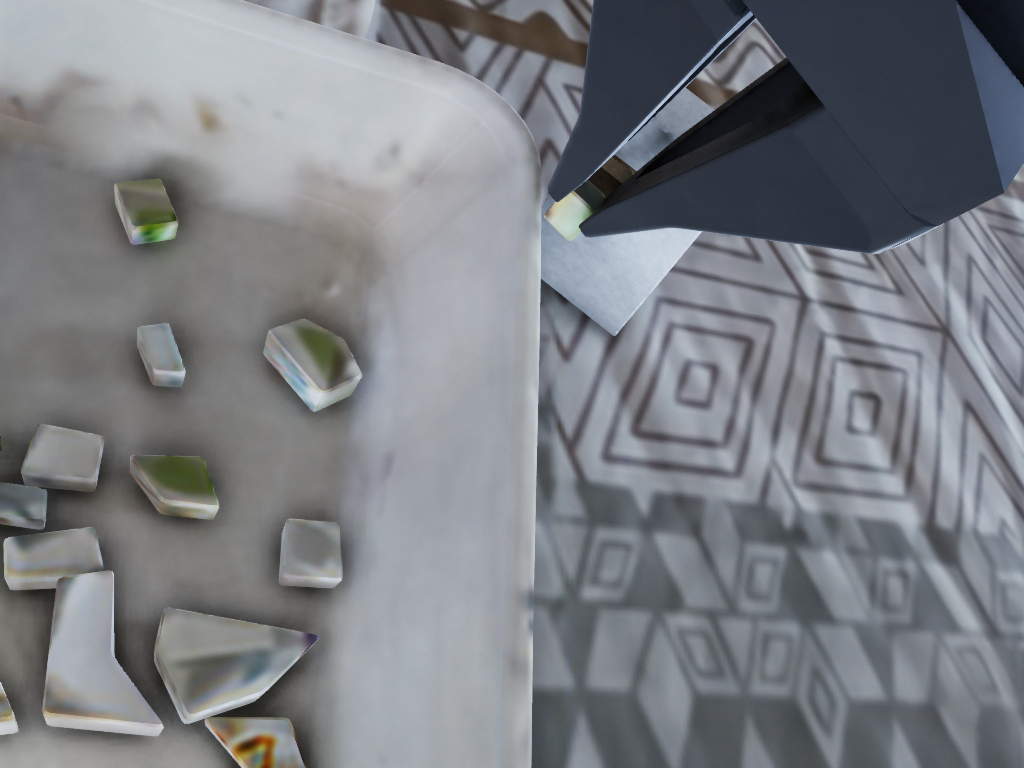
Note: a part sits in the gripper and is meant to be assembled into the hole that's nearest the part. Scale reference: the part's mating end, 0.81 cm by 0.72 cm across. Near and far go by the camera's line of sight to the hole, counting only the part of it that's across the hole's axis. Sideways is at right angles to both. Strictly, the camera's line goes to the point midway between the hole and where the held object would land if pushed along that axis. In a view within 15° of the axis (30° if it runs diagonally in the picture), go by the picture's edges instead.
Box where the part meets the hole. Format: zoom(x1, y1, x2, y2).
zoom(490, 100, 650, 260)
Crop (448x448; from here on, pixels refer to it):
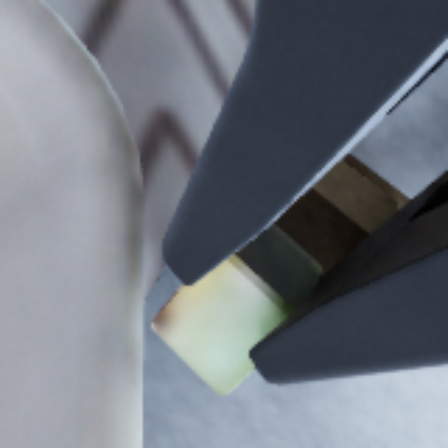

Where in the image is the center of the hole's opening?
(323, 212)

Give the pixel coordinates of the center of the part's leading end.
(258, 278)

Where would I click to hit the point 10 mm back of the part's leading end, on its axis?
(230, 314)

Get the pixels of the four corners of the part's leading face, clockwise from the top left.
(262, 207), (327, 268), (253, 348), (189, 288)

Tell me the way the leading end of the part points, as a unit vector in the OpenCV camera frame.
[0.25, -0.42, 0.87]

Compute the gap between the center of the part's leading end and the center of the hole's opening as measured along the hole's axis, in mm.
13.8

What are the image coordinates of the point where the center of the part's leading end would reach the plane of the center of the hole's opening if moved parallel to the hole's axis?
(343, 191)

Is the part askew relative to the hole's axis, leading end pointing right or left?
left

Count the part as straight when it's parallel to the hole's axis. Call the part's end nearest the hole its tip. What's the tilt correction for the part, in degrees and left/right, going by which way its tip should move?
2° right

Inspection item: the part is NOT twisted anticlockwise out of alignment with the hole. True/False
True

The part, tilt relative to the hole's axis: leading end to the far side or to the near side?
far side

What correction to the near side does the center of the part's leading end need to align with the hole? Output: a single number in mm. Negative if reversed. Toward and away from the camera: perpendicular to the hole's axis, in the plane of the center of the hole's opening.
-2.8

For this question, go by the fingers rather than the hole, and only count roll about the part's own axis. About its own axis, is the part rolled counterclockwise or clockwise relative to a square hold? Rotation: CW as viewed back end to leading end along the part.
counterclockwise
